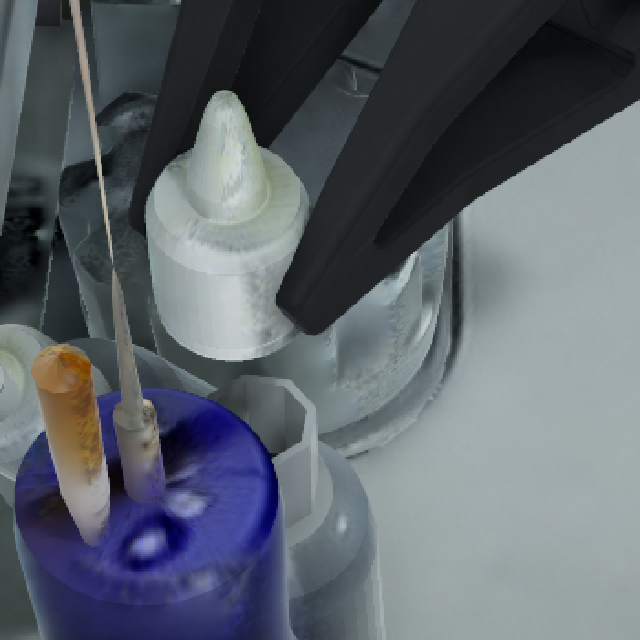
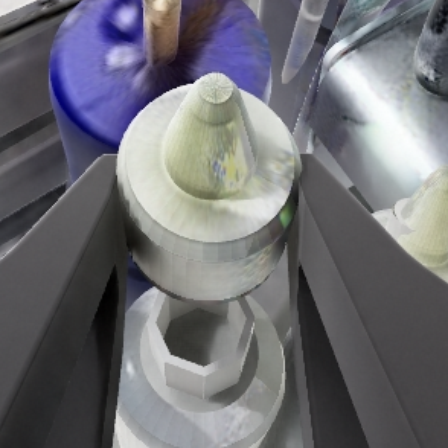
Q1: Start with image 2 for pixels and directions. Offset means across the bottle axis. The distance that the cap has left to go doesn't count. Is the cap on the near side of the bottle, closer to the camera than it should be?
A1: No

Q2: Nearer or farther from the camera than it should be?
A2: farther

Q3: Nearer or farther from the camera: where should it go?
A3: nearer
